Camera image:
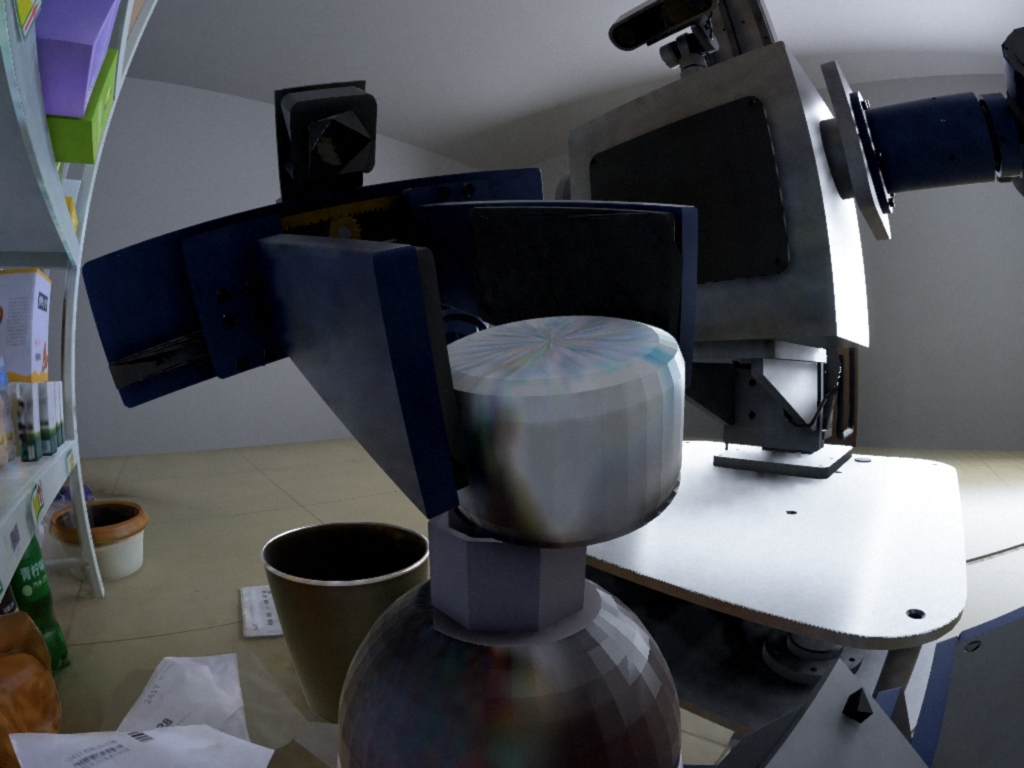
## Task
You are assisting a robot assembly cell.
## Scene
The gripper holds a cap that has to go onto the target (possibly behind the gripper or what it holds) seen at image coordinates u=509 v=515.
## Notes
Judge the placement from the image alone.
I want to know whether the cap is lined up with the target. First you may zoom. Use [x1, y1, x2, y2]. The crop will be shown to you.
[370, 170, 960, 760]
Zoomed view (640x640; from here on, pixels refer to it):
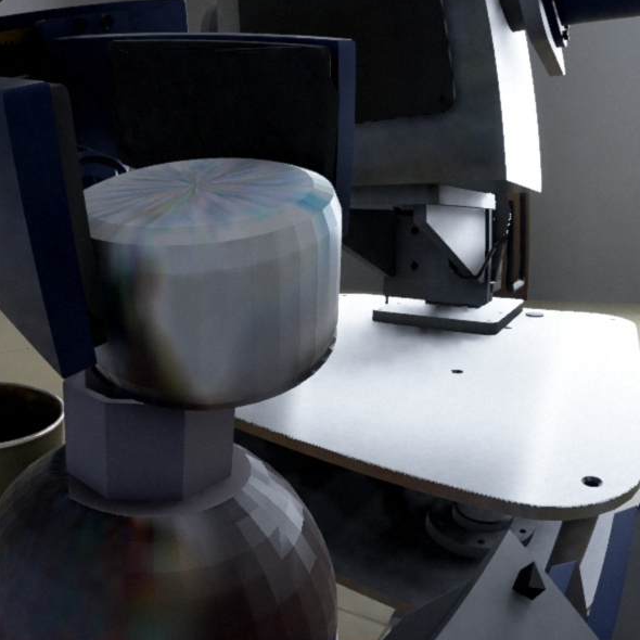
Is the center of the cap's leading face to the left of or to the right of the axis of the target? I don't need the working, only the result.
right
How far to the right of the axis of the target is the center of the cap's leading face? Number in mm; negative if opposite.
8.0
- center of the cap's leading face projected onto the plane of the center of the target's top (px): [208, 399]
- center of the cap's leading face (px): [209, 326]
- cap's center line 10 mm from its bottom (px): [203, 253]
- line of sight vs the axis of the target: 72.4°
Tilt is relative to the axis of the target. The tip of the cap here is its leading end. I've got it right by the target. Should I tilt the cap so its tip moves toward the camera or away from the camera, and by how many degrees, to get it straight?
Tip toward the camera, 19.7°
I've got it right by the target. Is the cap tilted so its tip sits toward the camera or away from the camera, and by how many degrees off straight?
Tip away from the camera, 19.7°
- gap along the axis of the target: 9.8 mm
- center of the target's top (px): [151, 374]
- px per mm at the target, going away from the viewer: 2.0
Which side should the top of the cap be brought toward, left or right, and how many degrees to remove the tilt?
Right, 5.4°
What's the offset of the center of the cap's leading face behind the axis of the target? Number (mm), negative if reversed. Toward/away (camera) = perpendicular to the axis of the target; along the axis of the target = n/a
-10.9
